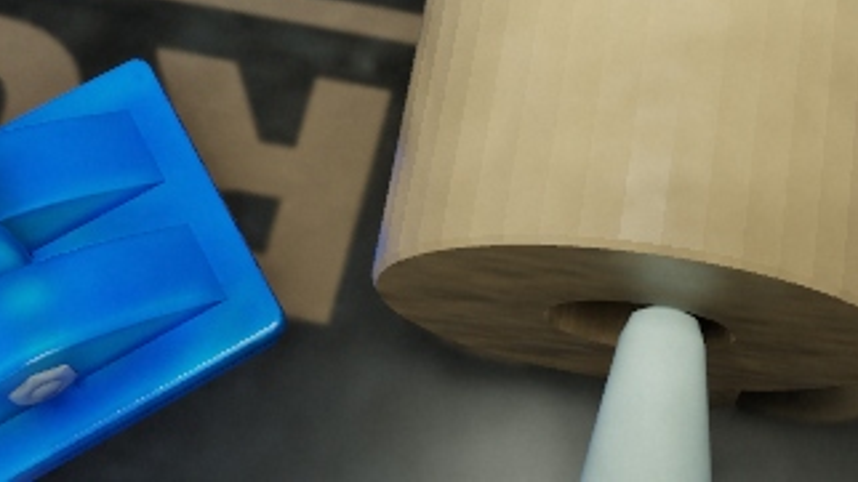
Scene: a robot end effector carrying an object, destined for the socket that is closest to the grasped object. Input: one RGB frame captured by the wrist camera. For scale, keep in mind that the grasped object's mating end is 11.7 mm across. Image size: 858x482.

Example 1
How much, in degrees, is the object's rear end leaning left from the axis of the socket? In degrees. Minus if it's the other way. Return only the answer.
-1
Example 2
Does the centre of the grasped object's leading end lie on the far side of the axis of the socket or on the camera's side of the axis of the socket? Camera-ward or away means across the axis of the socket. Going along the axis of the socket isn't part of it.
Camera's side
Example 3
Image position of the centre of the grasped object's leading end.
(665, 310)
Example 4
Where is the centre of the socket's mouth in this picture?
(639, 327)
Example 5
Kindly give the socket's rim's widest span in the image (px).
191 px
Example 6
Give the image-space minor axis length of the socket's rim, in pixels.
46 px
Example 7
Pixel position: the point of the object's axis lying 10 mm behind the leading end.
(651, 439)
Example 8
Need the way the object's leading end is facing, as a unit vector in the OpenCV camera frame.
[0.12, -0.92, 0.38]
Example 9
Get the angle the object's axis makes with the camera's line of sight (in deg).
75°
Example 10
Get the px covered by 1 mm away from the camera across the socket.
2.9
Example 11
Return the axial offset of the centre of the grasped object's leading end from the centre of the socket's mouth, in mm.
0 mm
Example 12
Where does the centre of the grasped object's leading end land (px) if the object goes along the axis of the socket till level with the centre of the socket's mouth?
(666, 306)
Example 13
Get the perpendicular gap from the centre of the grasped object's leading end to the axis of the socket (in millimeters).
8 mm
